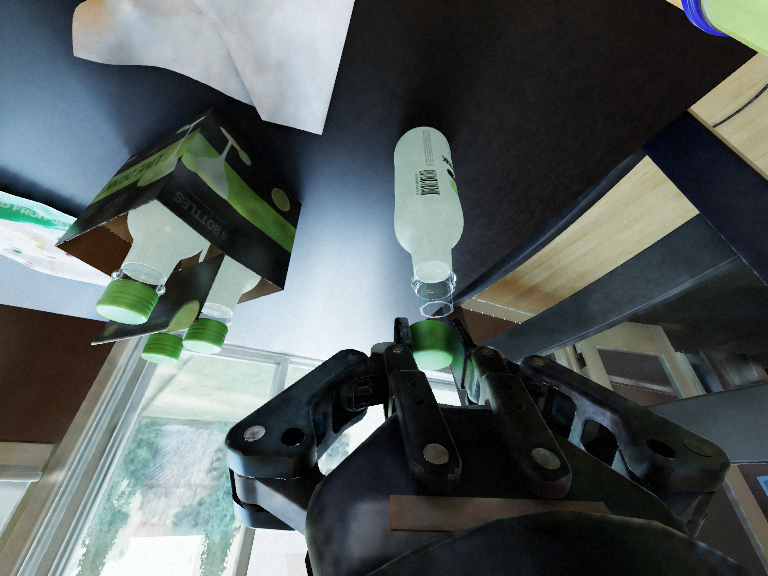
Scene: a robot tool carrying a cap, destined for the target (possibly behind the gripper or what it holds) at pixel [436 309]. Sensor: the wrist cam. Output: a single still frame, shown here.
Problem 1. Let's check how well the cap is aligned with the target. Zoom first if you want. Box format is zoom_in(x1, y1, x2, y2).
zoom_in(360, 290, 460, 390)
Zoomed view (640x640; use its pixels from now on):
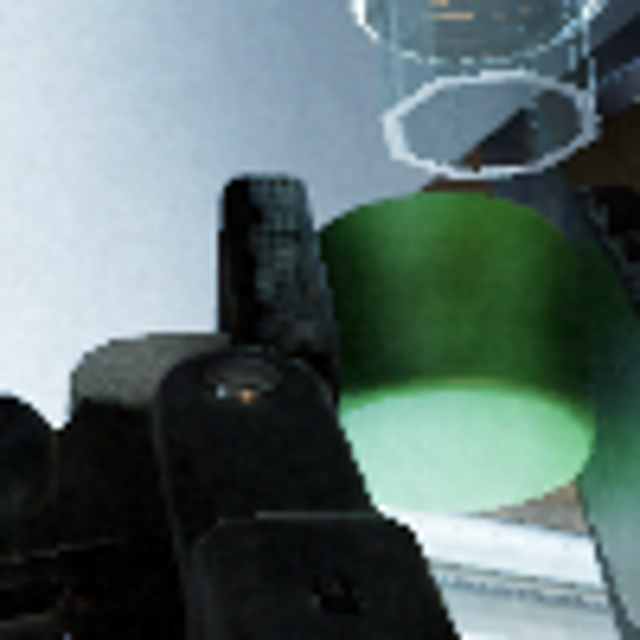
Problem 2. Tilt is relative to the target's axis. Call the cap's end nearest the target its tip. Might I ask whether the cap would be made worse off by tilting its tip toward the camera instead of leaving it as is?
No
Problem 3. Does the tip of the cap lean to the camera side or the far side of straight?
It leans to the far side, by 6°.
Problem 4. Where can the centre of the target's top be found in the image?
(491, 126)
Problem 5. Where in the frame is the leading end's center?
(432, 268)
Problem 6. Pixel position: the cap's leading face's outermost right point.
(580, 257)
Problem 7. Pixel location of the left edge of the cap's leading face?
(288, 278)
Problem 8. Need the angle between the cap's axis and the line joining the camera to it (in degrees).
59°
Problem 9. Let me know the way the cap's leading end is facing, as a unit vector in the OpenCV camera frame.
[0.02, -0.77, 0.64]
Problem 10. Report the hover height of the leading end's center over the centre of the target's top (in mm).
13.9 mm
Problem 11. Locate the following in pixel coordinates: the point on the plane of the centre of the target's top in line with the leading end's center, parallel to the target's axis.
(422, 130)
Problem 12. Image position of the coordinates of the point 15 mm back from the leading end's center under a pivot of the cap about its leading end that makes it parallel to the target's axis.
(445, 432)
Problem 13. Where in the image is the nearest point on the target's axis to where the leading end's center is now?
(504, 264)
